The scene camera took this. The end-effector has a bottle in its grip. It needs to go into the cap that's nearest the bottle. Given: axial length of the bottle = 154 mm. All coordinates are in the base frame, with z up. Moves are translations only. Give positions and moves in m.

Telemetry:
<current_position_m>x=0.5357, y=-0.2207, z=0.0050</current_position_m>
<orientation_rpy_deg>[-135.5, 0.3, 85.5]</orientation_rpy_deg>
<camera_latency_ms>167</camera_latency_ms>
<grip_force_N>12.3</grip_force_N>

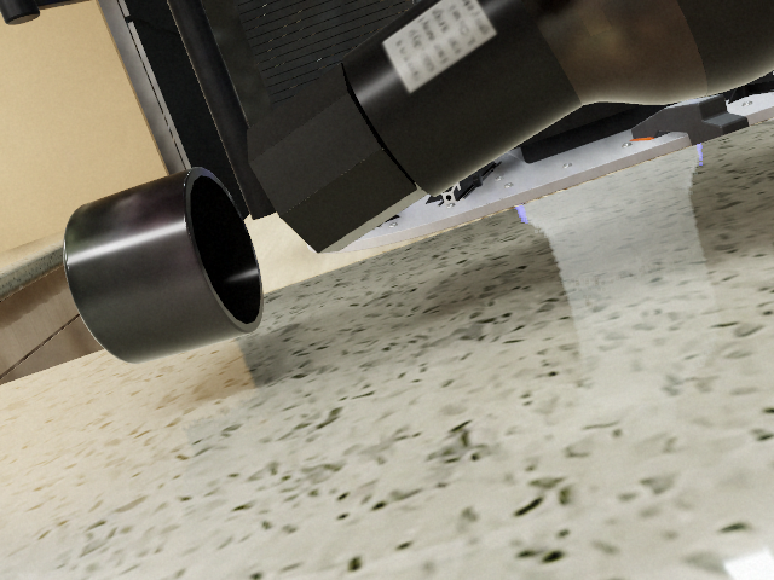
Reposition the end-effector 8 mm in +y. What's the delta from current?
x=0.0000, y=0.0080, z=0.0000
